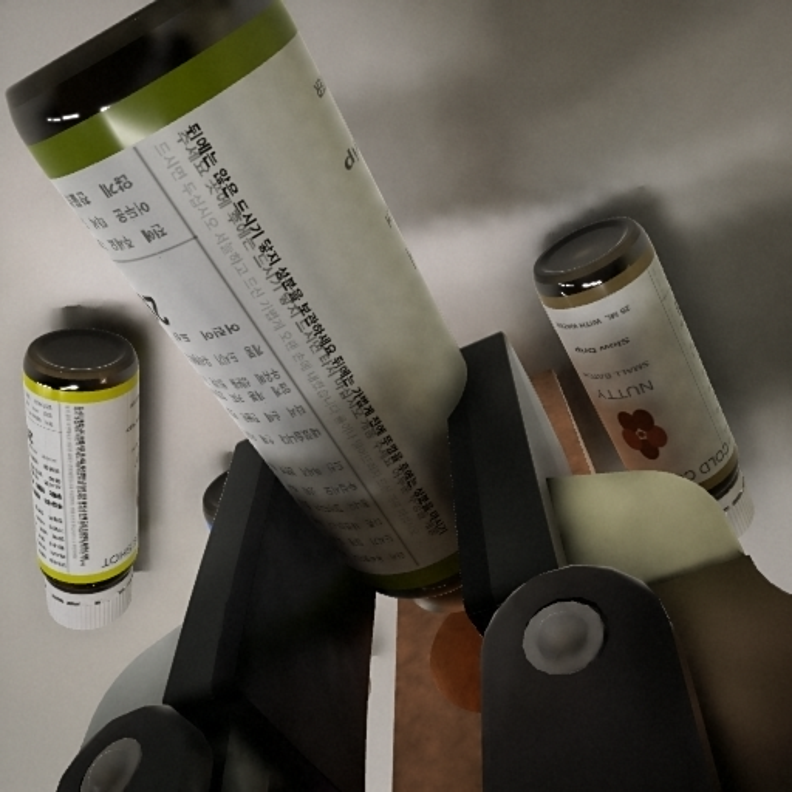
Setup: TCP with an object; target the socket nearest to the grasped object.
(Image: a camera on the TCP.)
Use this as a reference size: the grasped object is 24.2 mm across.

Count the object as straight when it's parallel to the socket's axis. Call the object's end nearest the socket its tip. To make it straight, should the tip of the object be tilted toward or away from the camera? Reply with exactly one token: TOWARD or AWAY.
TOWARD
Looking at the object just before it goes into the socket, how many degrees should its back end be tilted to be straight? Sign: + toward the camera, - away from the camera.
-7°
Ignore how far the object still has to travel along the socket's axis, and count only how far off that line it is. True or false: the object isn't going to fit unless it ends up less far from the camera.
False
